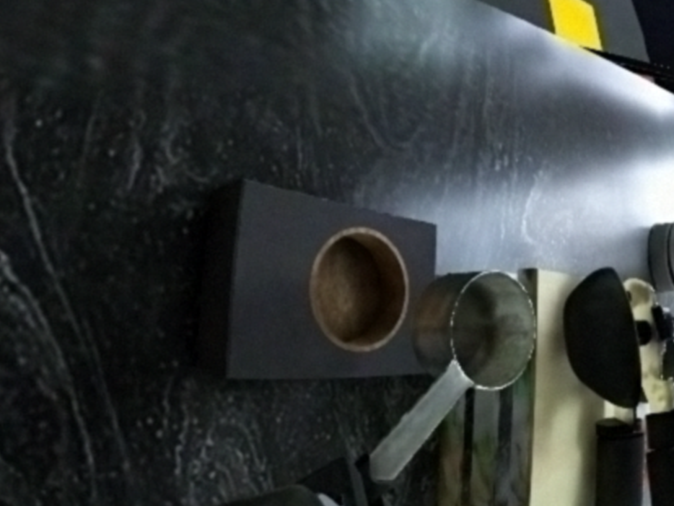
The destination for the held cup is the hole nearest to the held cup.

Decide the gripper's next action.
Tilt the held cup's back end 7° away from the viewer, pivoting on its leading end. Move the held cup 14.1 mm toward the top of the picture and 19.8 mm toward the viewer. Then push it straight in.

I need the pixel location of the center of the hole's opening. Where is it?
(363, 289)

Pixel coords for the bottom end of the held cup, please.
(451, 328)

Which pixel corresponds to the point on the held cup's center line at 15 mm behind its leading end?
(478, 329)

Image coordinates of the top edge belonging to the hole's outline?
(365, 233)

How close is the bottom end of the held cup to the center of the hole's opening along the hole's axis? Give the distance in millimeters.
29.7 mm

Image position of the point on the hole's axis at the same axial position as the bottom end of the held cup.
(414, 289)

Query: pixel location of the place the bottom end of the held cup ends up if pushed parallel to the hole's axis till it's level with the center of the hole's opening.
(399, 325)

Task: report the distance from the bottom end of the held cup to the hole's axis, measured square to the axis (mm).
24.3
